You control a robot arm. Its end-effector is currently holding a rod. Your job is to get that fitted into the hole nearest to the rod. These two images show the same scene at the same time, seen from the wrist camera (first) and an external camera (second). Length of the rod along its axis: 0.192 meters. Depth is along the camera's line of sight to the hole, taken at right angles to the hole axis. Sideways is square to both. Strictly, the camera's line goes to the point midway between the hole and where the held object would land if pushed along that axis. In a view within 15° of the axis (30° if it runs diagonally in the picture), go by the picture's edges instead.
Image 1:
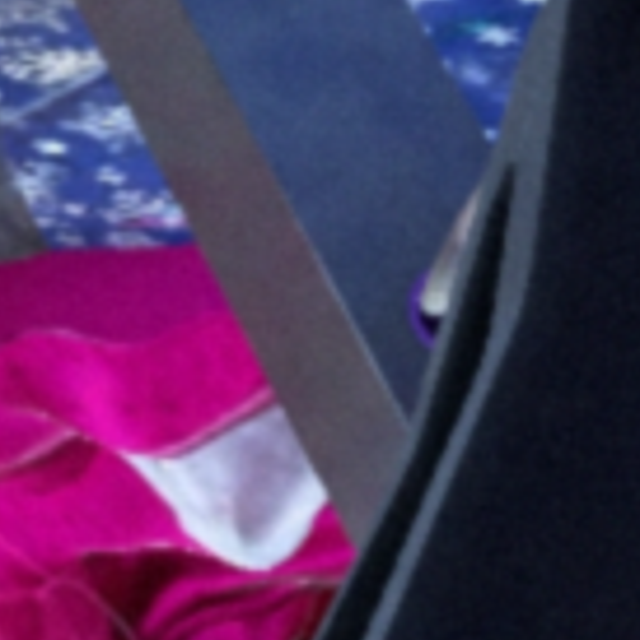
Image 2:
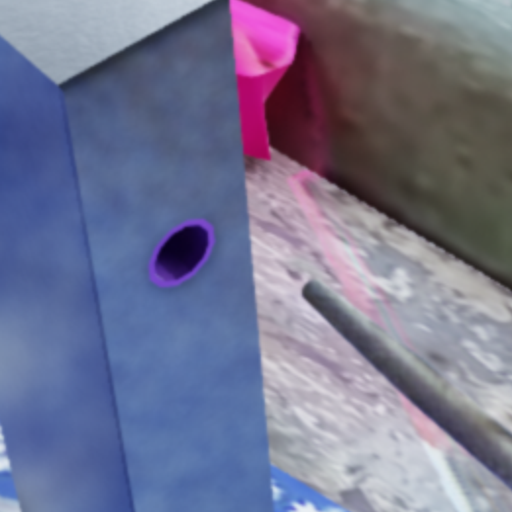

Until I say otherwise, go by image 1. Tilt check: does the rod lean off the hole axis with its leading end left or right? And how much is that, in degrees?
0°
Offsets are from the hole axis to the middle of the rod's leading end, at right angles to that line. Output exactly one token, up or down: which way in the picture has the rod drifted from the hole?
down
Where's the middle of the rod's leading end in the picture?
(432, 303)
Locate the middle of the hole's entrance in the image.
(457, 309)
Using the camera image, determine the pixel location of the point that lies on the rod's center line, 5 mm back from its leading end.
(444, 285)
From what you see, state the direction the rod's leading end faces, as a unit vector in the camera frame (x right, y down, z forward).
[-0.16, 0.48, 0.86]
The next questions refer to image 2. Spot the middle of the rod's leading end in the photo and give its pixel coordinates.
(306, 285)
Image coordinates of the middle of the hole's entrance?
(181, 253)
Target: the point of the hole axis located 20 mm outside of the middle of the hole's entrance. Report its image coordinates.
(289, 351)
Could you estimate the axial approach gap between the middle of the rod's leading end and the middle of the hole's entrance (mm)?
14
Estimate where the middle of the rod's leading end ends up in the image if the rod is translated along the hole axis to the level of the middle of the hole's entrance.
(228, 217)
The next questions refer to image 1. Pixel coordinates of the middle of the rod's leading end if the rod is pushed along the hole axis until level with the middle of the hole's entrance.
(401, 350)
